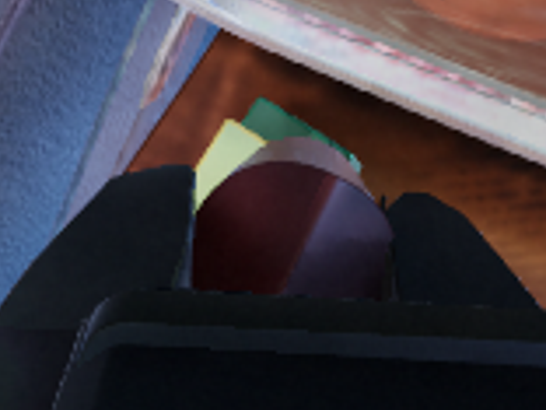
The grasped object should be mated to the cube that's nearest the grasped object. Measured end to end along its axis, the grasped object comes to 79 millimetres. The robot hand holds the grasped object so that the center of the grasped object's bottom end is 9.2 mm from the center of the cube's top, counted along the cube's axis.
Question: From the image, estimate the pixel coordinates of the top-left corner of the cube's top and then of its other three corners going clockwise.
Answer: (226, 115), (341, 186), (268, 302), (156, 227)

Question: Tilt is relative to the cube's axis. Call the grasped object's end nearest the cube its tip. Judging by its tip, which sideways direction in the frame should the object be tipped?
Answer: Right

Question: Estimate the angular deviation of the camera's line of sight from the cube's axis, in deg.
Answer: 13

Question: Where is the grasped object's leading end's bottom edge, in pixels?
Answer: (297, 267)

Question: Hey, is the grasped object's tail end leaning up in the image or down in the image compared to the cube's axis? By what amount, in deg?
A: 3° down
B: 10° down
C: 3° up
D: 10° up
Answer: B

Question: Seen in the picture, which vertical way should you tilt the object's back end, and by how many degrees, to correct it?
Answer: Up, 10°

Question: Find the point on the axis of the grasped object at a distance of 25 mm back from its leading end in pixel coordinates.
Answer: (294, 219)

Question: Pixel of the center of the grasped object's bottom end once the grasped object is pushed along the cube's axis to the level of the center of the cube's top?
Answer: (303, 205)

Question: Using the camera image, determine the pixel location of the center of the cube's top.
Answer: (247, 207)

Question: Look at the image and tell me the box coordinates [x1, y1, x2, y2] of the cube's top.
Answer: [156, 115, 341, 302]

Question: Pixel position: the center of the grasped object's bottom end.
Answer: (297, 202)

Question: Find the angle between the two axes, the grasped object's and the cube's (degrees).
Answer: 13
